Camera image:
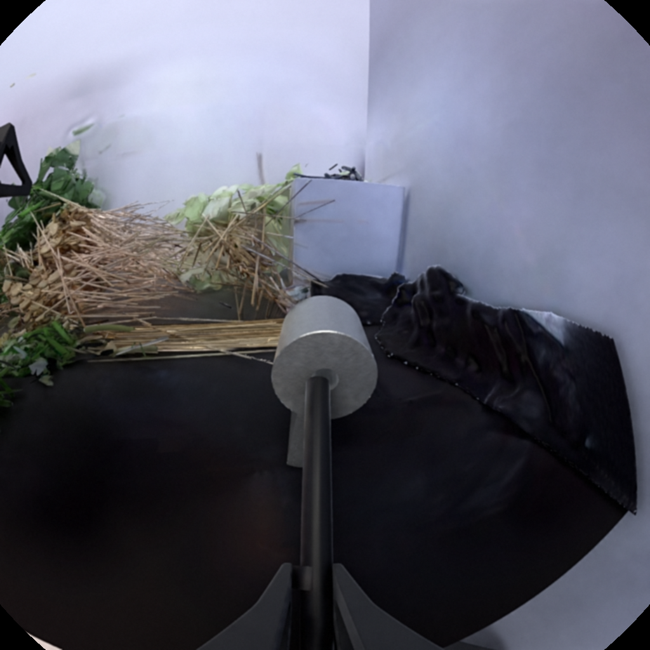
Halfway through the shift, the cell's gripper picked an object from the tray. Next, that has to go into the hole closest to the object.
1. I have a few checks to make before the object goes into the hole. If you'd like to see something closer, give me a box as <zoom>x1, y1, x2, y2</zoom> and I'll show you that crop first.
<zoom>270, 340, 390, 460</zoom>
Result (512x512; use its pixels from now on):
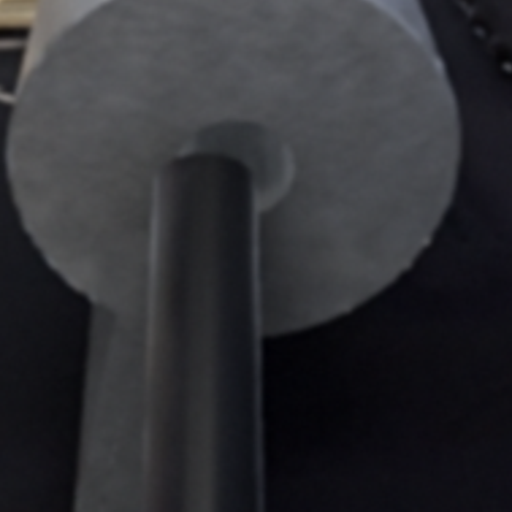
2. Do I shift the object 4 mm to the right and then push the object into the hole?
Not yet. Tilt the object's rear end 2° to the right and 20° toward the viewer, pivoting on its leading end. Then make that move, and push it straight in.
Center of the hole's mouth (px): [235, 169]
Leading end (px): [205, 182]
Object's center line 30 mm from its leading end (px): [202, 403]
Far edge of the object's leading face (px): [207, 210]
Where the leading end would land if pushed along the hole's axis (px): [204, 171]
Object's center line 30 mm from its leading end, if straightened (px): [209, 344]
